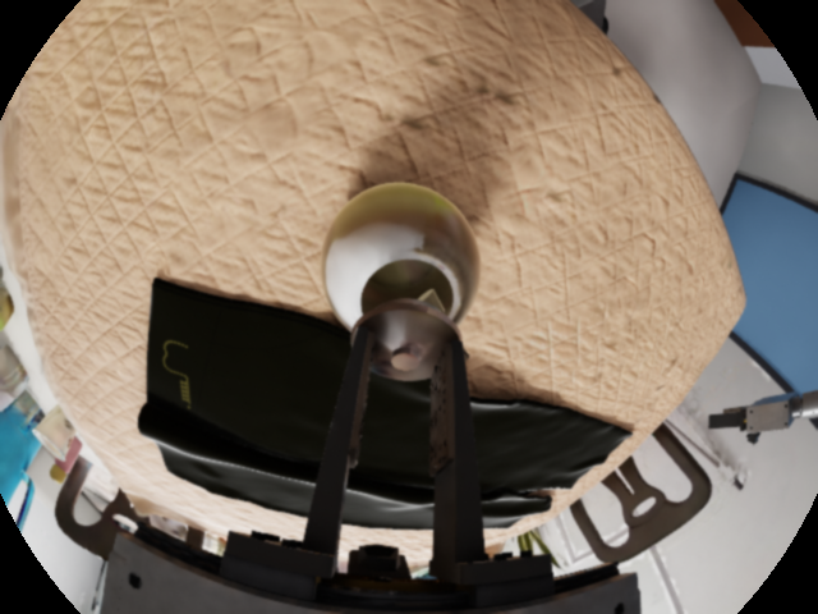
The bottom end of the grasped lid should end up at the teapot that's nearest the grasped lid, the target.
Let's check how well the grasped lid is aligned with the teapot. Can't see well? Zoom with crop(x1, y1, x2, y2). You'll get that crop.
crop(320, 180, 540, 400)
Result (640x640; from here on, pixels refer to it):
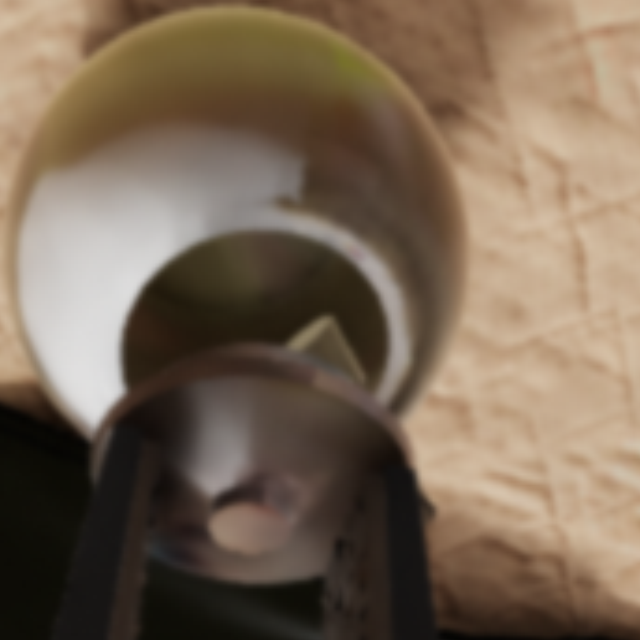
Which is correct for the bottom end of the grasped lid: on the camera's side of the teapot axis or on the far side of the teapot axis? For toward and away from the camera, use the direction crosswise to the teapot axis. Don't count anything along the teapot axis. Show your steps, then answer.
Leading end at (255, 434), teapot at (256, 356)
Gap along the axis ≈ 4.6 mm
Pushed straight in, it lands at (252, 417)
Its miss has a component of 59.0 px away from the camera
Scale that way ≈ 5.76 px/mm
Offset = 59.0 / 5.76 = 10.2 mm
Final answer: far side
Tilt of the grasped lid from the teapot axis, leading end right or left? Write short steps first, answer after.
Leading end at (255, 434)
10 mm back along its center line: (252, 486)
If it were straight, that would be at (262, 475)
The difference has a component of 12.2 px left
At about 7.24 px/mm, that's 12.2 / 7.24 = 1.7 mm
Its tail end leans asin(1.7 / 10) = 10° that way, so its leading end points right
Final answer: right
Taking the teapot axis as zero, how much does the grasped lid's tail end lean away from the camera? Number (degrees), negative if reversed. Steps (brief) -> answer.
If it were straight, the grasped lid would be seen about 35° from end-on
It's seen about 47° from end-on
Its tail end leans 47 - 35 = 12° away from the camera, so its leading end points towards the camera
Final answer: +12
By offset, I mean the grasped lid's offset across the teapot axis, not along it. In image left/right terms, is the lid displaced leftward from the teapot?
Yes
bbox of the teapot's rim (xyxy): [120, 228, 389, 467]
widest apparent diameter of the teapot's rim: 271 px
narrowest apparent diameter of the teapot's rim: 235 px
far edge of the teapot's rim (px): (275, 465)
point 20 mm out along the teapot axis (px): (271, 434)
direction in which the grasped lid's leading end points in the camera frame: [0.04, -0.67, 0.74]
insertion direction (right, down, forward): [-0.10, -0.50, 0.86]
